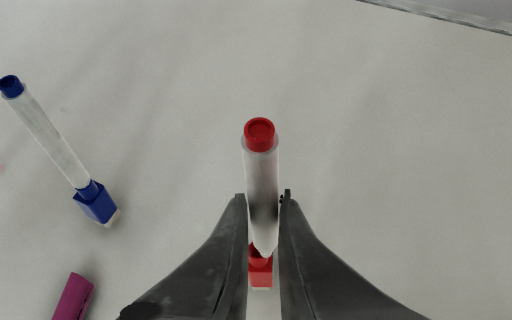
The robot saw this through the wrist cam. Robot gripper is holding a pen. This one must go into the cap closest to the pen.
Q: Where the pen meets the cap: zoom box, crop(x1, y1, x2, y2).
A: crop(230, 220, 330, 320)
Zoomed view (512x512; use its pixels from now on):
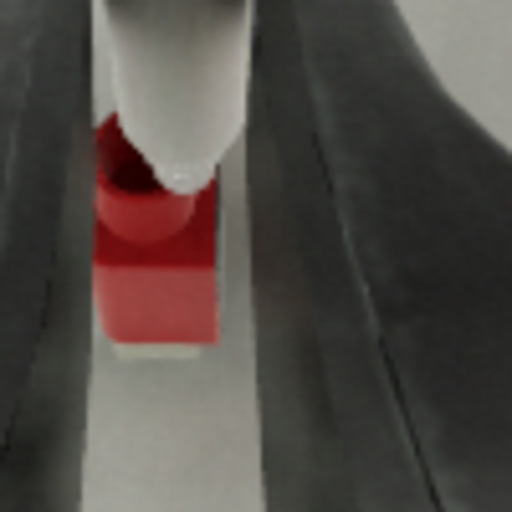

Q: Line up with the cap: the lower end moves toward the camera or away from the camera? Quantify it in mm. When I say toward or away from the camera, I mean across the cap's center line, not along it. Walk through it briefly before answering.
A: Lower end at [185, 181], cap at [140, 152]
Gap along the axis ≈ 16.0 mm
Pushed straight in, it lands at [191, 250]
Its miss has a component of 102.7 px toward the camera
Scale that way ≈ 11.24 px/mm
Offset = 102.7 / 11.24 = 9.1 mm
So: away, 9.1 mm

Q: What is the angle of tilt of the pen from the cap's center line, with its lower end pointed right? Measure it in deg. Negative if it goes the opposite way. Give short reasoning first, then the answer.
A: Lower end at [185, 181]
30 mm back along its center line: [176, 26]
If it were straight, that would be at [172, 19]
The difference has a component of 3.6 px right
At about 14.83 px/mm, that's 3.6 / 14.83 = 0.2 mm
Its top leans asin(0.2 / 30) = 0° that way
So: 0
